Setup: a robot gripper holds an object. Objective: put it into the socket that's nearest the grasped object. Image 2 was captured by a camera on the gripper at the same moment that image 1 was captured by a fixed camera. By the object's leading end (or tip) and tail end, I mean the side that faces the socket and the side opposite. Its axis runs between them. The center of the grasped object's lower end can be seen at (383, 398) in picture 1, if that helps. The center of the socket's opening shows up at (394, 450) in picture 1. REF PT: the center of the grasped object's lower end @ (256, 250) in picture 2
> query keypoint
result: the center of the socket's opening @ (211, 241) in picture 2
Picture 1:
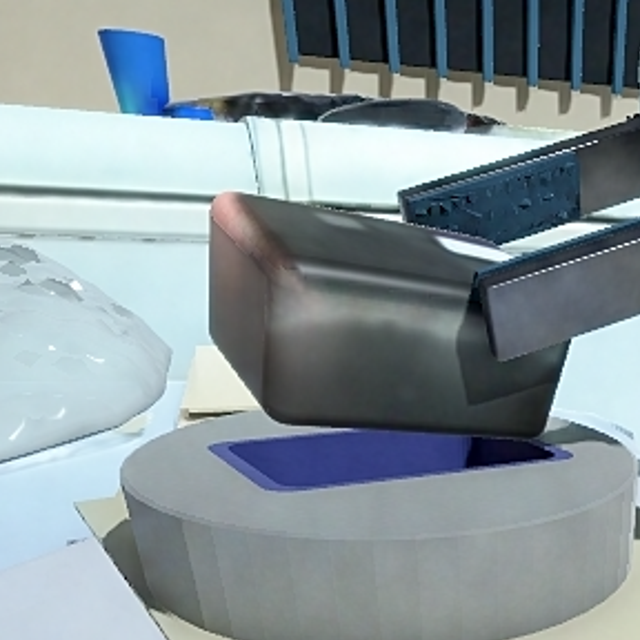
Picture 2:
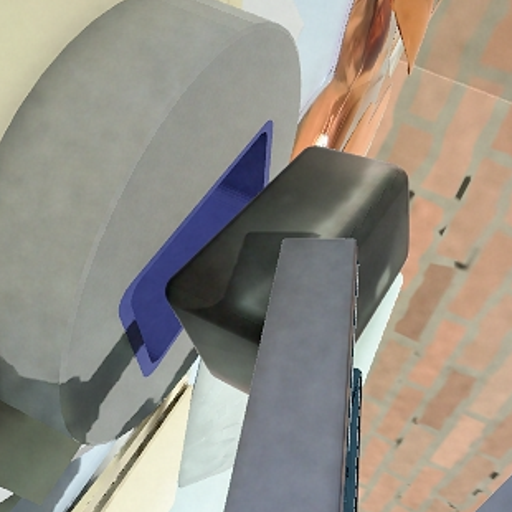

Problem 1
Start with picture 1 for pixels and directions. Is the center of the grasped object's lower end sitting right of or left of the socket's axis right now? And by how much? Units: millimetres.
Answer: Left, 2.0 mm
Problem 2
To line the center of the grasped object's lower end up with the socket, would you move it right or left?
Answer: Right
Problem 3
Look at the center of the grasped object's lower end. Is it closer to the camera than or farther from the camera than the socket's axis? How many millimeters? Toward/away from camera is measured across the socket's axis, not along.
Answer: Closer, 3.1 mm
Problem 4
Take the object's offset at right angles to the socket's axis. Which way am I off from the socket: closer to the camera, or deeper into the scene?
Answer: Closer to the camera.
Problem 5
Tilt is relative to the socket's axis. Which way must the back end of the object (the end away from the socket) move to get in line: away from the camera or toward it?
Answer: Away from the camera
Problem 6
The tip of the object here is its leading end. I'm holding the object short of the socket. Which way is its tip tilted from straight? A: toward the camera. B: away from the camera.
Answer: B
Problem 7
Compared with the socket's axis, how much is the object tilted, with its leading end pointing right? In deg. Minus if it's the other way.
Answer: -13
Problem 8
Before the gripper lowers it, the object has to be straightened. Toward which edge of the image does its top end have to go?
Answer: Left
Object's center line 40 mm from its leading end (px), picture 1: (406, 249)
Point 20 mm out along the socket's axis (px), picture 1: (388, 379)
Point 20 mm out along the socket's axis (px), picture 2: (263, 265)
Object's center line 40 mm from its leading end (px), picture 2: (361, 289)
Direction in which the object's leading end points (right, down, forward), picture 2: [-0.85, -0.30, 0.44]
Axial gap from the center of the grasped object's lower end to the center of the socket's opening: 15.5 mm
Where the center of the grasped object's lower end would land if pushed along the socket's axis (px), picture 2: (216, 231)
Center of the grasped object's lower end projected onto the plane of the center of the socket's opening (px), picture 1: (387, 453)
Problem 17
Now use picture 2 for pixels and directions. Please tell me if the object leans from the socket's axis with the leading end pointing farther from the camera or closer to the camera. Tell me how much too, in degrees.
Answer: Farther, 18°
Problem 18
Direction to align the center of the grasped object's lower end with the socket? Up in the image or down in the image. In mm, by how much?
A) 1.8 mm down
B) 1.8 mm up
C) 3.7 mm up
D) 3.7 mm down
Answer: D
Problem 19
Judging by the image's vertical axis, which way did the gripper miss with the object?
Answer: Up
